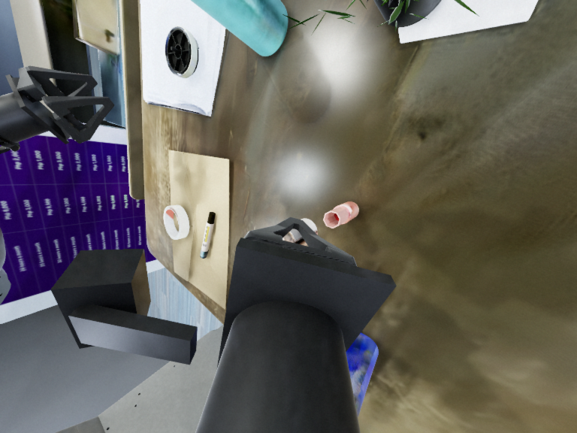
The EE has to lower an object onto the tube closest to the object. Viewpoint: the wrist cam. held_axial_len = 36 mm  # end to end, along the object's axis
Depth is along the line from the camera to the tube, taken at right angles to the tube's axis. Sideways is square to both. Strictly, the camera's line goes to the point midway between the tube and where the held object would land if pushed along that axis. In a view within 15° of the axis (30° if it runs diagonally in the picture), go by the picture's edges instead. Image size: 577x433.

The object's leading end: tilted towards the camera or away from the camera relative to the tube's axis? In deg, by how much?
Towards, 9°
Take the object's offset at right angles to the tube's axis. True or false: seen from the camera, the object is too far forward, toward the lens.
False
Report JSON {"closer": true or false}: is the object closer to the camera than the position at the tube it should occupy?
{"closer": false}
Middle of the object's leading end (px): (307, 230)
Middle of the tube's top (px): (331, 219)
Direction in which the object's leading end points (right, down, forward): [0.65, -0.22, 0.73]
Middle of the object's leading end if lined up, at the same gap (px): (318, 226)
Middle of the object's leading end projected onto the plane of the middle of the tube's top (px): (321, 223)
